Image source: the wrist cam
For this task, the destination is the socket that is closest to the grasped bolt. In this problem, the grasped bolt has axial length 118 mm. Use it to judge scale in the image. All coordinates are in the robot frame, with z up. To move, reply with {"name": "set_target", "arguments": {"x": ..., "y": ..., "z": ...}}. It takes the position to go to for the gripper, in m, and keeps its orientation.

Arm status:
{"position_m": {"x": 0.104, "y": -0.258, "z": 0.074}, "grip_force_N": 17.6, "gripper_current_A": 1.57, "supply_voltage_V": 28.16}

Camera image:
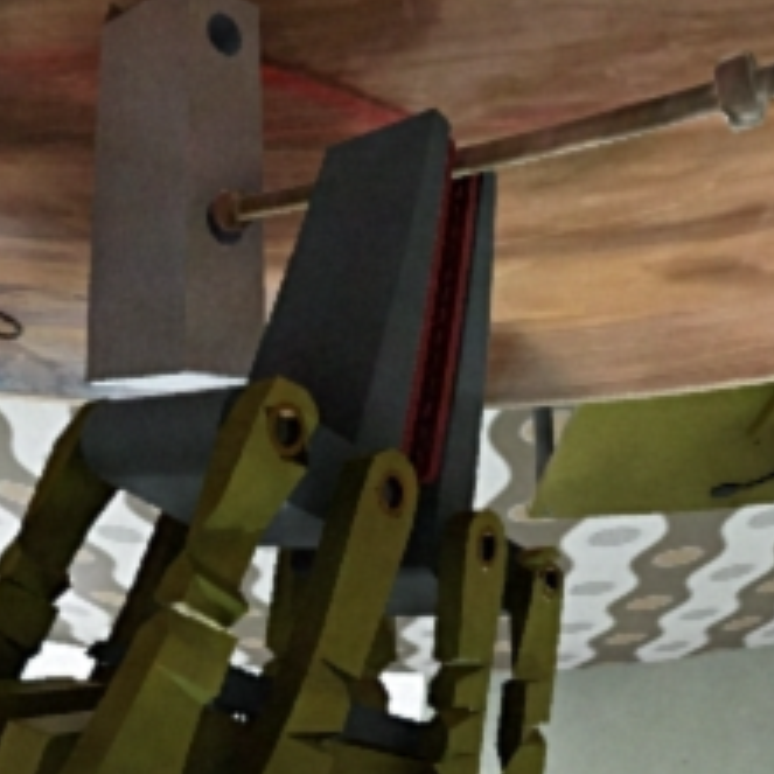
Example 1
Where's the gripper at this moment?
{"x": 0.104, "y": -0.258, "z": 0.074}
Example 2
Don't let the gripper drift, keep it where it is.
{"name": "set_target", "arguments": {"x": 0.104, "y": -0.258, "z": 0.074}}
